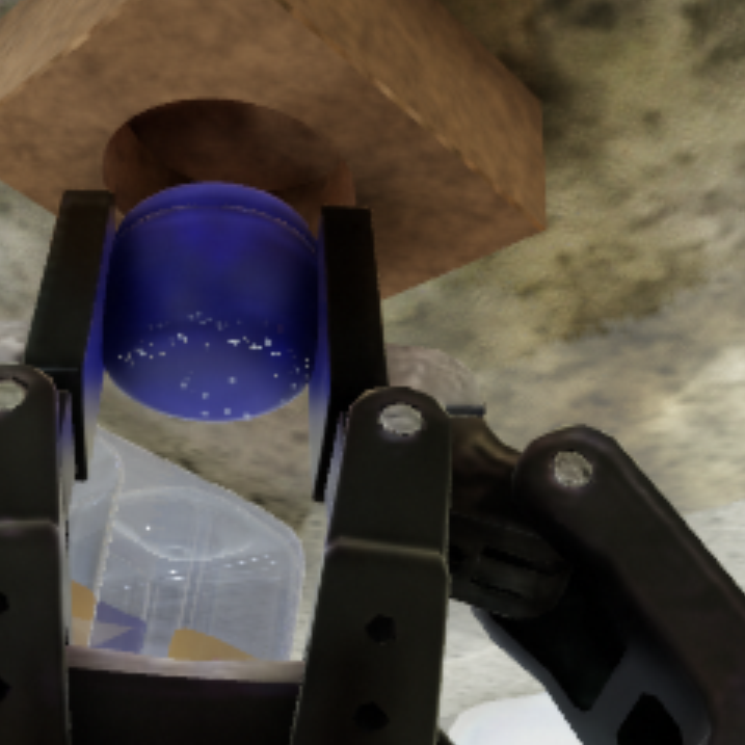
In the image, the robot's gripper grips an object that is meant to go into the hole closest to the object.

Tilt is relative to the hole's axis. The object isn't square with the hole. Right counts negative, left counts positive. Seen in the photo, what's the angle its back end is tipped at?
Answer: -5°

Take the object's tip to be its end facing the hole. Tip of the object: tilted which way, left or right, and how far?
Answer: 5° to the left

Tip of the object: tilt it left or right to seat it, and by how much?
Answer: Right by 5°

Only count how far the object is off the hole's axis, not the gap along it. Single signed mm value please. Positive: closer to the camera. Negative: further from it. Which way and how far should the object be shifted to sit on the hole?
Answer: 6.8

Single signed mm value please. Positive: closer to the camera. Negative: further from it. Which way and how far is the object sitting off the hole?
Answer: -6.8
